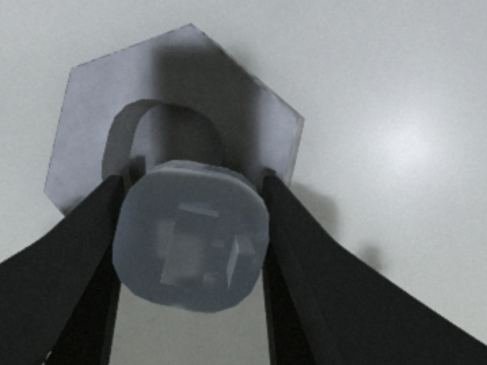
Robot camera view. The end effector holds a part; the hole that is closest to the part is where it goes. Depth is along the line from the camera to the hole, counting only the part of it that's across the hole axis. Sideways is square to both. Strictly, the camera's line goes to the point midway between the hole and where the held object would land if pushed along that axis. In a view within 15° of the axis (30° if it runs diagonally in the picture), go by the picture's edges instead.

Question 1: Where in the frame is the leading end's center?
(194, 223)
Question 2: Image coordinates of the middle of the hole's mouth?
(159, 161)
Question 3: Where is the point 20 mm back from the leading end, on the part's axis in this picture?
(190, 244)
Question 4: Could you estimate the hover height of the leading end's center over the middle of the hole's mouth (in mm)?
8.3
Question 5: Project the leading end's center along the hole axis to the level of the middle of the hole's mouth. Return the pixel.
(202, 217)
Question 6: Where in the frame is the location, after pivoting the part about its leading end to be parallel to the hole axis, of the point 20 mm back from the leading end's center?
(168, 241)
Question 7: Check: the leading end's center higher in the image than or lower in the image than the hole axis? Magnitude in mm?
18.4 mm lower
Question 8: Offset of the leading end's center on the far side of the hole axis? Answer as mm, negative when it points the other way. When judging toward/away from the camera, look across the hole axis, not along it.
-4.9
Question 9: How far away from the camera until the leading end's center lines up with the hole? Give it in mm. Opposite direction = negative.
4.9
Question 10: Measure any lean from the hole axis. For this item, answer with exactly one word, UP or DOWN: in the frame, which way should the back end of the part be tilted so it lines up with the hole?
UP
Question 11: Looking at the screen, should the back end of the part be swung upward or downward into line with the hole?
upward
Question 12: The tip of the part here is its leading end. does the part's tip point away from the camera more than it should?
yes
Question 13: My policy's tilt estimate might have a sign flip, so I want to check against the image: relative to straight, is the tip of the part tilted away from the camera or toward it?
The tip is tilted away from the camera.
